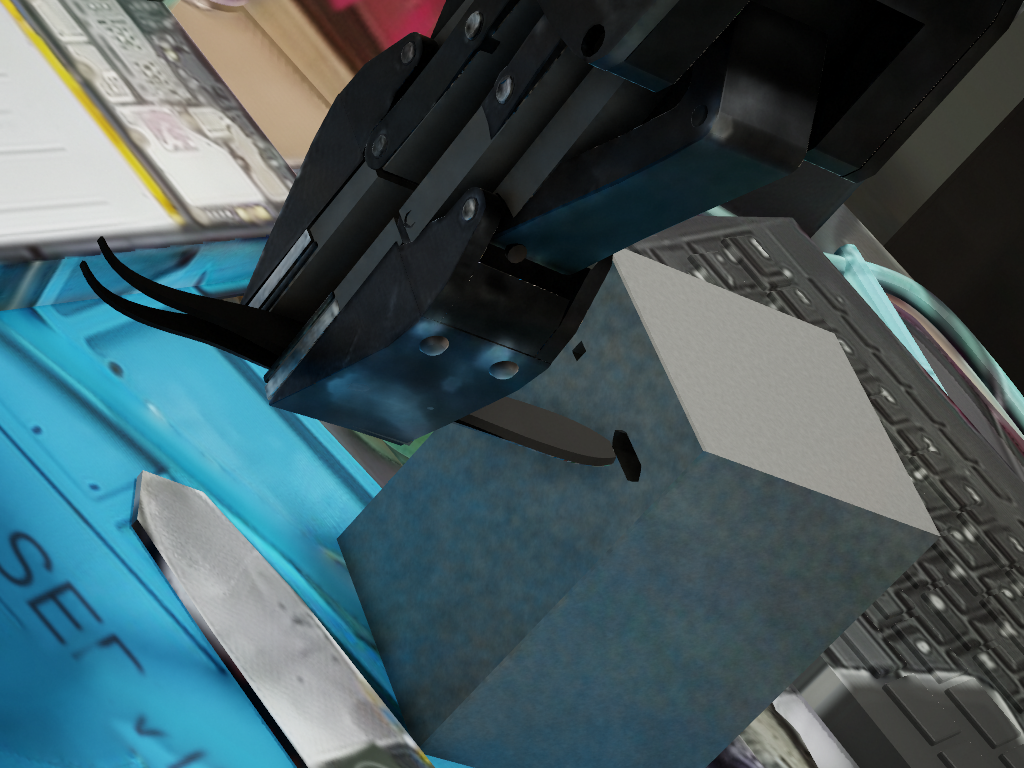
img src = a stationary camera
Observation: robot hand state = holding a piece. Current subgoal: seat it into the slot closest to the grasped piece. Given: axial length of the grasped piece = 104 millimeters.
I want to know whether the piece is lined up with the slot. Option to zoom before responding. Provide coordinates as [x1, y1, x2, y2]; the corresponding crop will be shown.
[450, 340, 790, 680]
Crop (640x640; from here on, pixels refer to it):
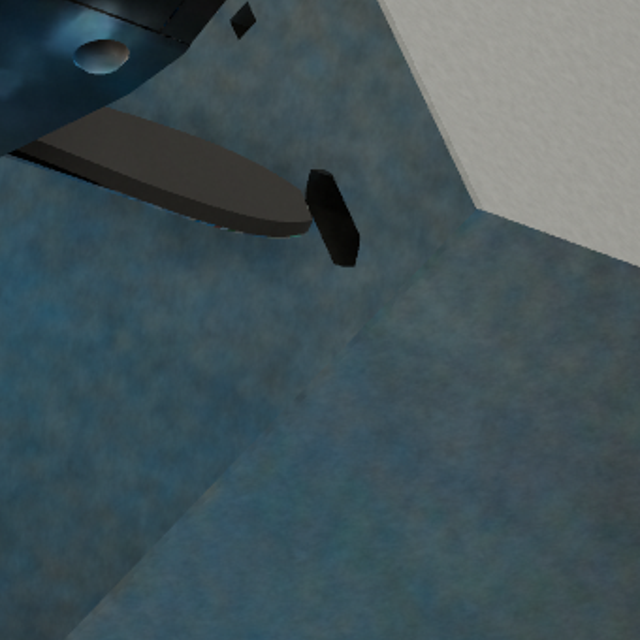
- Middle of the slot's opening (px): x=332, y=217
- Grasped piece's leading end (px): x=299, y=213
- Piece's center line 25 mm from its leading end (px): x=86, y=142
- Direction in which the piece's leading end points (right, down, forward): [0.78, 0.27, 0.57]
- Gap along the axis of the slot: 12 mm
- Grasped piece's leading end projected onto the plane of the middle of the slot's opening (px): x=392, y=245

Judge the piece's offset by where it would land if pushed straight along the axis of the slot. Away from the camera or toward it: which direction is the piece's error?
Toward the camera.

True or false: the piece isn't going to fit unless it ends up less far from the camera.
False

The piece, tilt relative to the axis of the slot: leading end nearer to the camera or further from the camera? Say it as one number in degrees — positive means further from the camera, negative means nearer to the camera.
-4

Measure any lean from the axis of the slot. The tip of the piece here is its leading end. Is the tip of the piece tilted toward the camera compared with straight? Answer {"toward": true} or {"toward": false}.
{"toward": true}
